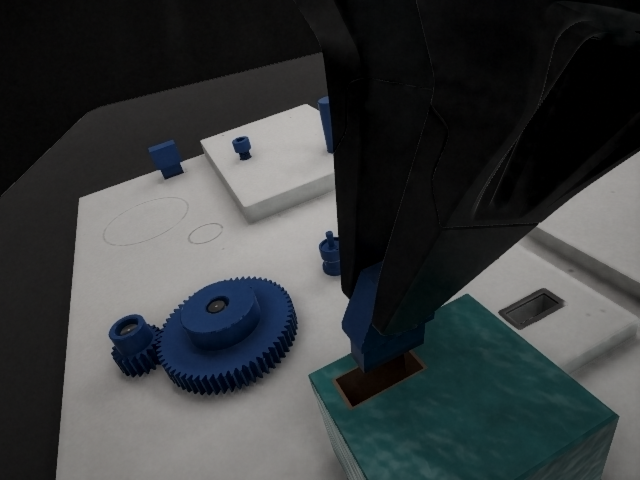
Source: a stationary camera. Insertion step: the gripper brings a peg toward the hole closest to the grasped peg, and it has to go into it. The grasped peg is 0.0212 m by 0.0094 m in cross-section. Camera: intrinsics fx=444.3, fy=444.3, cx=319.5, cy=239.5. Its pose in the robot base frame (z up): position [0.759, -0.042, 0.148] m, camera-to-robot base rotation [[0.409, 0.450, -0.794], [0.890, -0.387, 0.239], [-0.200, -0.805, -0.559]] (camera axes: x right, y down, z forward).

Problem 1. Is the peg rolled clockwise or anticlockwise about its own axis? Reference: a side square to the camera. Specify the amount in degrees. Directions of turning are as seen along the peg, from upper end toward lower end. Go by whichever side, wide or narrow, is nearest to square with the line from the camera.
anticlockwise, 35°
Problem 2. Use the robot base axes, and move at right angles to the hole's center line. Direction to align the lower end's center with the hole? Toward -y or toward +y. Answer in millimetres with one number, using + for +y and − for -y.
-3.0
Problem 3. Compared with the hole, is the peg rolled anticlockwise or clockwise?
anticlockwise
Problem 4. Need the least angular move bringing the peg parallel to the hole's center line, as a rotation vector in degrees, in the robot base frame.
[6, -4, 0]
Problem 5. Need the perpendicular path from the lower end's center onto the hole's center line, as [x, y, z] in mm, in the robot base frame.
[-1.8, -3.0, 0.0]
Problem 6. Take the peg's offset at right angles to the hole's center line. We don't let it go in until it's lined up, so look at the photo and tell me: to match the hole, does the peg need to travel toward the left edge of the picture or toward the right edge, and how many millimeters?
Toward the left edge, 3.5 mm
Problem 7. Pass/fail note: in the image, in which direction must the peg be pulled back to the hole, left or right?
Left
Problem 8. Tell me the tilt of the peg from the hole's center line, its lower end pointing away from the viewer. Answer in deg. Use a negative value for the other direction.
+2
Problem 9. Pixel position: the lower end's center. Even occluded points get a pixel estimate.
(387, 349)
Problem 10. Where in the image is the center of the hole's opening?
(379, 373)
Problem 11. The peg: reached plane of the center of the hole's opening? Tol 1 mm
no
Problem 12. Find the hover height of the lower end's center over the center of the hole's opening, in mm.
9.7 mm
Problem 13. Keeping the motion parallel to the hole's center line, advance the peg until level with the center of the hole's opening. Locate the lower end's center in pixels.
(391, 373)
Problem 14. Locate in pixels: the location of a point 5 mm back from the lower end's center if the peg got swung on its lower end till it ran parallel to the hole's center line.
(385, 336)
